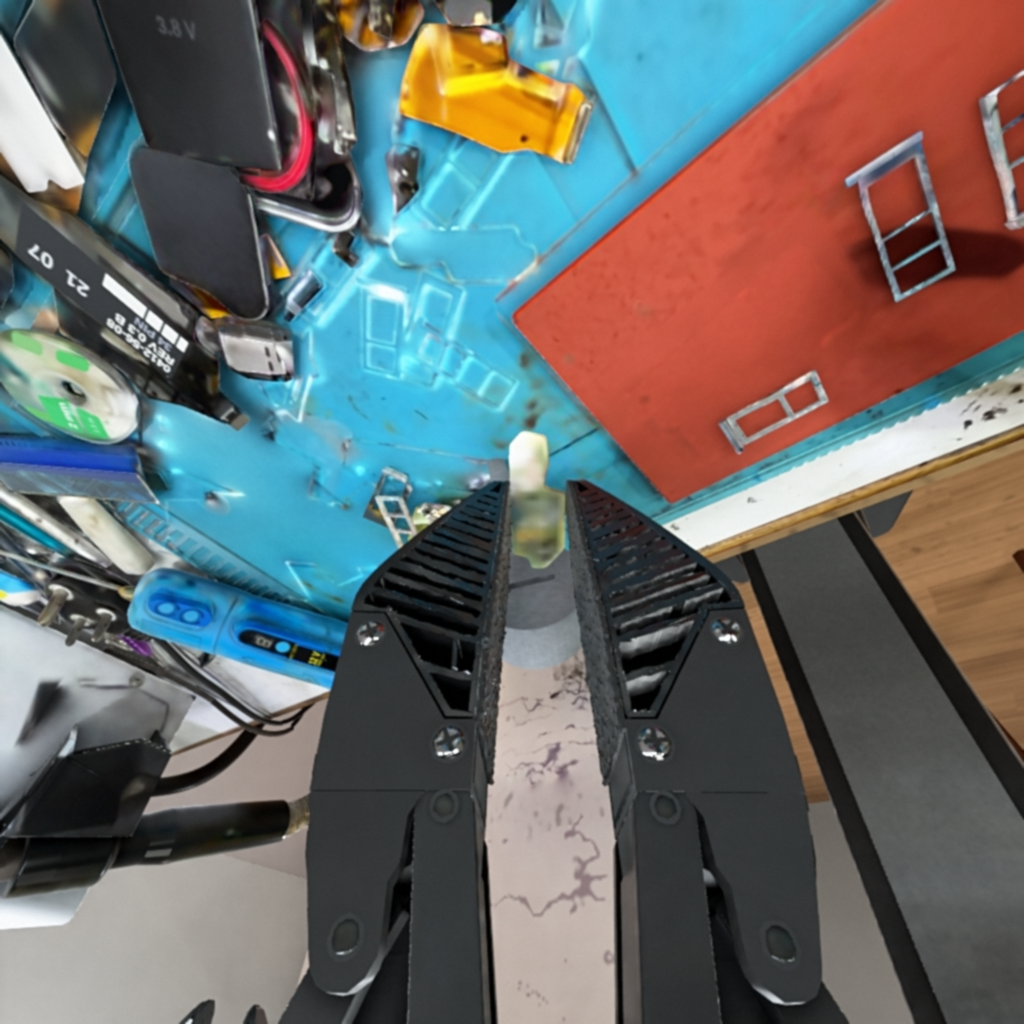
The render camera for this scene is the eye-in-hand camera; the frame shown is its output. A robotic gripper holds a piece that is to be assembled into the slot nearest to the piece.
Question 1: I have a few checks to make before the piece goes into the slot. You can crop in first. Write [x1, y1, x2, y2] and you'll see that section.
[450, 400, 670, 620]
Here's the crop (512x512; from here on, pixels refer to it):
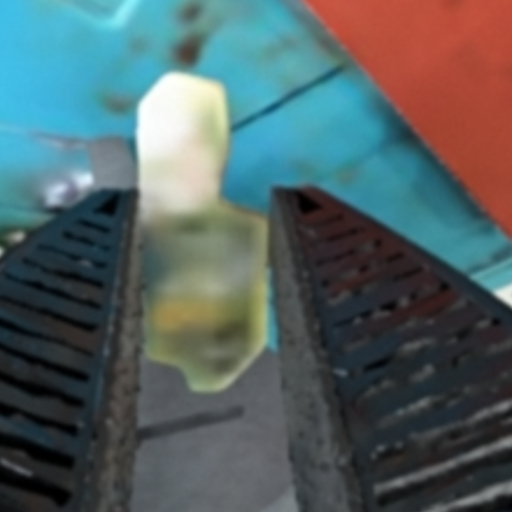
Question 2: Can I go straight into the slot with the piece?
No. Swing the piece's rear end 6° to the near side, pivoting on its leading end. Turn it 8° counterclockwise, as seen from its rear end. Shift the piece 4.4 mm left. Then push it straight in.
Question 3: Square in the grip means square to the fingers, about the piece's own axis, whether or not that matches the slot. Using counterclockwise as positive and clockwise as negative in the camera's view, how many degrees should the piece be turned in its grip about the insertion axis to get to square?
-3°
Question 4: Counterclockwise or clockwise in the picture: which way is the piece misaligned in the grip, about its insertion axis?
counterclockwise
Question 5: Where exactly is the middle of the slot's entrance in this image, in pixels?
[184, 423]
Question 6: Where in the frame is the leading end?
[213, 389]
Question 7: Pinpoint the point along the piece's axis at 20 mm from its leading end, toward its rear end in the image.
[193, 265]
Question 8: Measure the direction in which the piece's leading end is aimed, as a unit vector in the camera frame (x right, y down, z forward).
[0.15, 0.80, 0.58]
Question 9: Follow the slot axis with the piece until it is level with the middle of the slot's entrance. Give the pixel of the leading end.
[217, 419]
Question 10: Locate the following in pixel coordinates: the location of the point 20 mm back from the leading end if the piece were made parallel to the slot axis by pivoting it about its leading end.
[197, 276]
